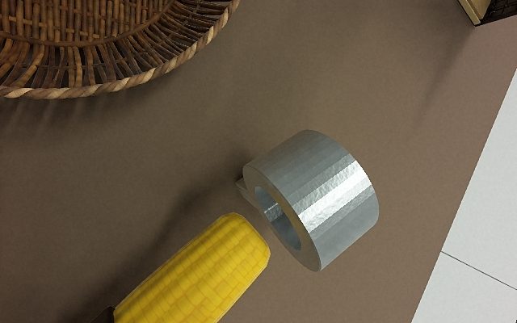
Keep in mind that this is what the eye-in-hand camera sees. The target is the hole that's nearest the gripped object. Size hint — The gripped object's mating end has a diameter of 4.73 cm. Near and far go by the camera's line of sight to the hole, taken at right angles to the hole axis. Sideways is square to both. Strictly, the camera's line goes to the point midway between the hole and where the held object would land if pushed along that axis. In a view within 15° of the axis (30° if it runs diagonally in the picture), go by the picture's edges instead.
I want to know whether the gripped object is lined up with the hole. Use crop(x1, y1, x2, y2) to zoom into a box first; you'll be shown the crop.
crop(50, 33, 340, 323)
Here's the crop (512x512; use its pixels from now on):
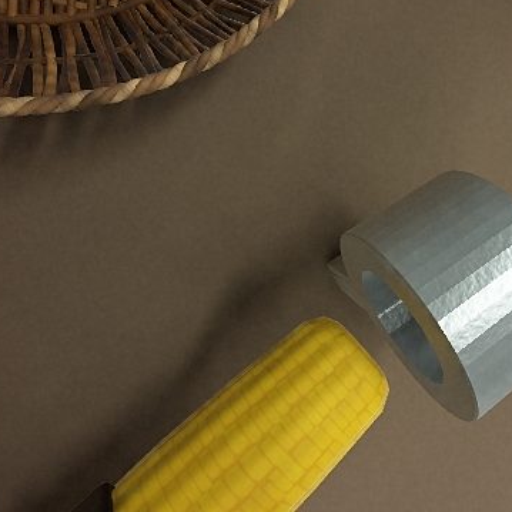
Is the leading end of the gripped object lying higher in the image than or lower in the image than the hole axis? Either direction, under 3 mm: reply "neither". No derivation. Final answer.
neither
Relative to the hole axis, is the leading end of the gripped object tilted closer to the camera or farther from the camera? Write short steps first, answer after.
If it were straight, the gripped object would be seen about 82° from end-on
It's seen about 86° from end-on
Its back end leans 86 - 82 = 4° farther from the camera, so its leading end points closer to the camera
=> Closer
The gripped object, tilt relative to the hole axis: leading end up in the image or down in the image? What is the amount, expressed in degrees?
Up, 8°
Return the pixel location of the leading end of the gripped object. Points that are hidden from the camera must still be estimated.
(361, 347)
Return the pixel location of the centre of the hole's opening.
(399, 326)
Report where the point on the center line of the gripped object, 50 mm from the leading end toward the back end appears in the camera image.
(260, 443)
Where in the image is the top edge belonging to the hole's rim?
(362, 272)
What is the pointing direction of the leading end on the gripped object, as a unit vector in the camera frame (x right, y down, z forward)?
[0.73, -0.63, 0.25]
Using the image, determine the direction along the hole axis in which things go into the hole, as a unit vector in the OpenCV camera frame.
[0.81, -0.51, 0.29]
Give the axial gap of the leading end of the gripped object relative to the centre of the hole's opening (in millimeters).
16.4 mm
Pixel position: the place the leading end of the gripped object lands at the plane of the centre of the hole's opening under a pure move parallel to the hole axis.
(394, 323)
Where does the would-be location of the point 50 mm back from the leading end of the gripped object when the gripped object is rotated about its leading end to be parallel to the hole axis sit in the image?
(247, 428)
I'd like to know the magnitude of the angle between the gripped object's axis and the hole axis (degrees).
9°
